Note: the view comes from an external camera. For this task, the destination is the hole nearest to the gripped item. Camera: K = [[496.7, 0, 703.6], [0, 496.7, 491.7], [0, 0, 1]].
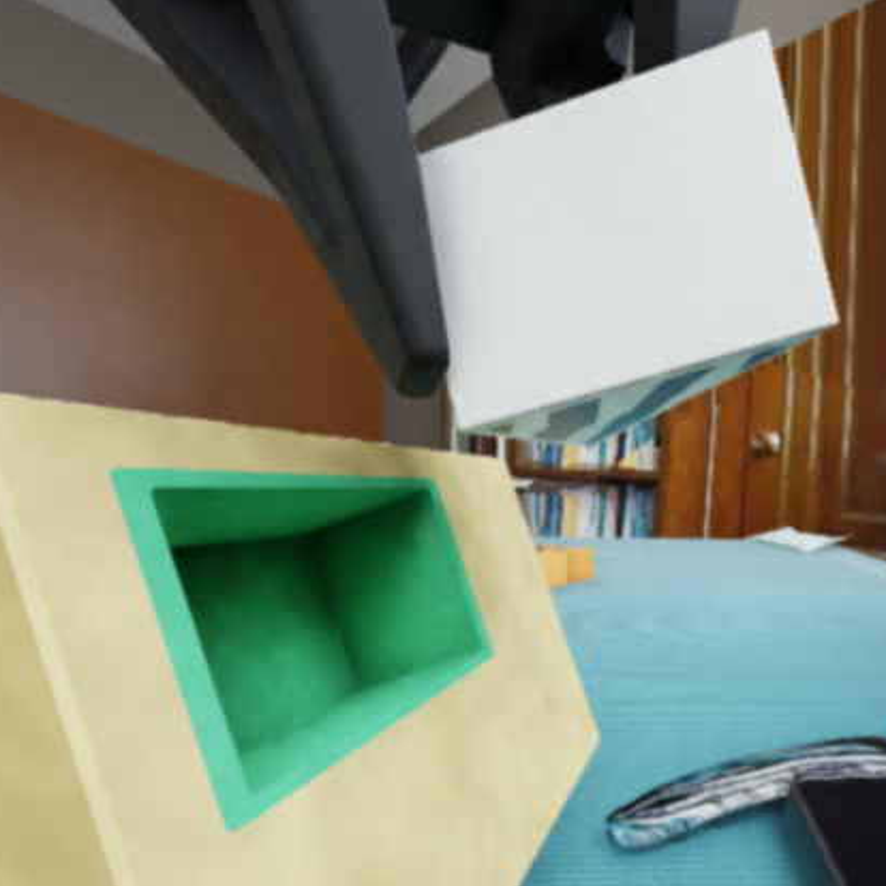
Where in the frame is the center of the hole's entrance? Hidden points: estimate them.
(368, 593)
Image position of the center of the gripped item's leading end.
(516, 346)
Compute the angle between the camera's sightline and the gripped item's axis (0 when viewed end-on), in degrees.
68 deg
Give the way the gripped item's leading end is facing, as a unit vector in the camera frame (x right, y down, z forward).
[-0.96, 0.24, 0.12]
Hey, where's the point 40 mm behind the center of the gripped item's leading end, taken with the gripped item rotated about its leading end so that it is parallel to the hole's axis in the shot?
(778, 246)
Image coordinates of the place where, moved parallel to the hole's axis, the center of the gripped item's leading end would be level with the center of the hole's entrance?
(348, 410)
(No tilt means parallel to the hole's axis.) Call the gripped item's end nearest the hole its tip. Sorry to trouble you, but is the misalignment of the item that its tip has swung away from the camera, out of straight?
Yes
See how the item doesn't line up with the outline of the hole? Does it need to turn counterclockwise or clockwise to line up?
clockwise
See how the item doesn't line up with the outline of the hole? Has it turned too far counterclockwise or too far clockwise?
counterclockwise
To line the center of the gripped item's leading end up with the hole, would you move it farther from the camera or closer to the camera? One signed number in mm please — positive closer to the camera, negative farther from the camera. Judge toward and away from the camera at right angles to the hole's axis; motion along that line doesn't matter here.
+14
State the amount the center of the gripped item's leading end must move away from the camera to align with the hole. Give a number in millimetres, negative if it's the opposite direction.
-14
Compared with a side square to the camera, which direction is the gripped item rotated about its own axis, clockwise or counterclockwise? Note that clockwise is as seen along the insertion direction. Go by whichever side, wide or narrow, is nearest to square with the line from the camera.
clockwise
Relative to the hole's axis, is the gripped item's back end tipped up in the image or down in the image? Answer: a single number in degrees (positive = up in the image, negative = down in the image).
-4
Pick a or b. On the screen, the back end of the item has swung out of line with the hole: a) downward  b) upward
a
